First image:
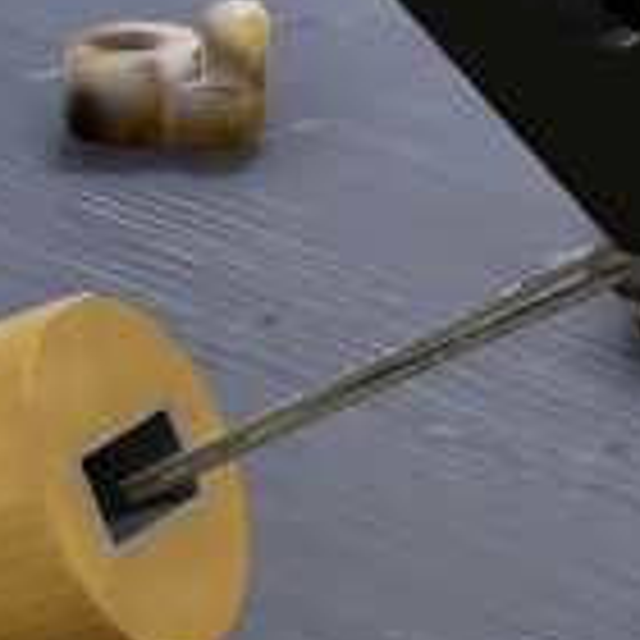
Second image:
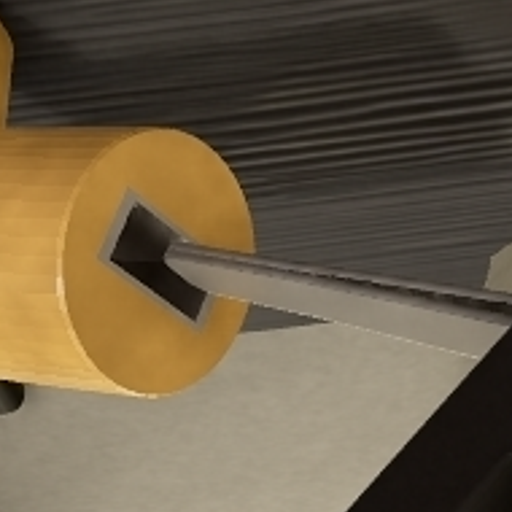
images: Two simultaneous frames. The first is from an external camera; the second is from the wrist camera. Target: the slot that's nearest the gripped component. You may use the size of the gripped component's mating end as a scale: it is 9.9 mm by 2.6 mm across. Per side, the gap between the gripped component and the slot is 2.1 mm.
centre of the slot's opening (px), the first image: [140, 476]
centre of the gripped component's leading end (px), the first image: [140, 487]
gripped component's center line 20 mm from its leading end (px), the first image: [353, 385]
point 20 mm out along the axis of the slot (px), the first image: [365, 403]
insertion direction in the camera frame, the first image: [-0.82, 0.26, 0.50]
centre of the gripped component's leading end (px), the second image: [180, 265]
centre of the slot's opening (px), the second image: [165, 262]
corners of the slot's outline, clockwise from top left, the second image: [135, 199], [218, 265], [195, 322], [109, 259]
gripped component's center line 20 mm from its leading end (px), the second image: [322, 293]
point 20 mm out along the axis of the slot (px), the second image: [316, 271]
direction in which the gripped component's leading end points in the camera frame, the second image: [-0.82, -0.14, 0.56]
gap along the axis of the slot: 0.6 mm
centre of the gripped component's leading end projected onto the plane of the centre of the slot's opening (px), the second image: [176, 264]
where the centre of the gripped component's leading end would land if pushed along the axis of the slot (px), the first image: [133, 489]
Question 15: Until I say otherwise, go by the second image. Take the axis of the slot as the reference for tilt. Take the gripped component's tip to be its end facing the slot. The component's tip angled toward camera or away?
away
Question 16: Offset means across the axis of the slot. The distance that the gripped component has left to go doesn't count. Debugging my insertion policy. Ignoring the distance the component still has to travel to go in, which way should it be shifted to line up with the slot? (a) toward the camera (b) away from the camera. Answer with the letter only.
a
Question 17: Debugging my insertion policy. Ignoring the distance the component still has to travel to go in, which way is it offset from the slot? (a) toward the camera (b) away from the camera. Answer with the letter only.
b
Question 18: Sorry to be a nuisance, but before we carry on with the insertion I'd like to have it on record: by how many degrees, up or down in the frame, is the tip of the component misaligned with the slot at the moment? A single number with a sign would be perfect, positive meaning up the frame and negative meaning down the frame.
+6°
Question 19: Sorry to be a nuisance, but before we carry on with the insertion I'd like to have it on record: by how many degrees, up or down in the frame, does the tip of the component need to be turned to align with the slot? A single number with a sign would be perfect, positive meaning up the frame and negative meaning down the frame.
-6°
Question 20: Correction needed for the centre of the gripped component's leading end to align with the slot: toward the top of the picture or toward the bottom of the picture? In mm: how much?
0.2 mm up
